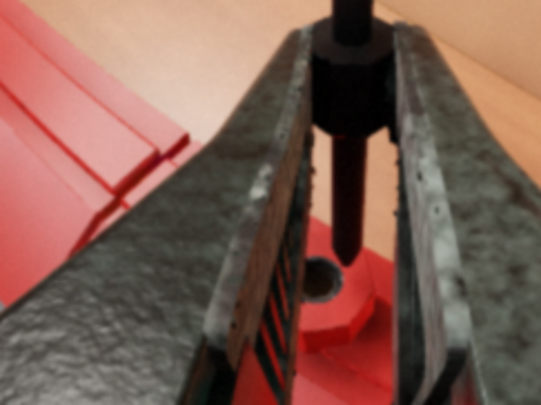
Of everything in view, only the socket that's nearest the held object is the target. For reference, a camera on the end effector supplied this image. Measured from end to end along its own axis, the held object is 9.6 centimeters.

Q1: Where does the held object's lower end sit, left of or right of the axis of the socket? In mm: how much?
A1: 6 mm right
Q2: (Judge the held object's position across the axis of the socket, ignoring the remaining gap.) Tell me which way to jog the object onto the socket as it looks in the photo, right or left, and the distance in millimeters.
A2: Left, 6 millimeters
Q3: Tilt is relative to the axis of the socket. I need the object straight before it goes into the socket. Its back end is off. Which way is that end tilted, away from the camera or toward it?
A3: Away from the camera.
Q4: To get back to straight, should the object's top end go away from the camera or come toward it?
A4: Toward
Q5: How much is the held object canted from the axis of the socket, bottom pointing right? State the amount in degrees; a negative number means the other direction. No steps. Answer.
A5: -2
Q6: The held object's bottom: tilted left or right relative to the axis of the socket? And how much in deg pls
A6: 2° left
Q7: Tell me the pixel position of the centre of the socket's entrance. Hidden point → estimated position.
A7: x=316, y=279
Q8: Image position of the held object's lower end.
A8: x=346, y=263
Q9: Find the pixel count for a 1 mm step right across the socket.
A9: 5.0
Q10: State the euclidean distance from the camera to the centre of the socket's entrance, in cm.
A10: 13.2 cm
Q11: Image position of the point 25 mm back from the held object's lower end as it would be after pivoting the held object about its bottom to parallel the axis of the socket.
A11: x=346, y=203
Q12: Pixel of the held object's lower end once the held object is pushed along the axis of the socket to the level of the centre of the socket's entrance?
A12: x=346, y=270
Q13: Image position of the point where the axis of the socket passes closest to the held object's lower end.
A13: x=315, y=272
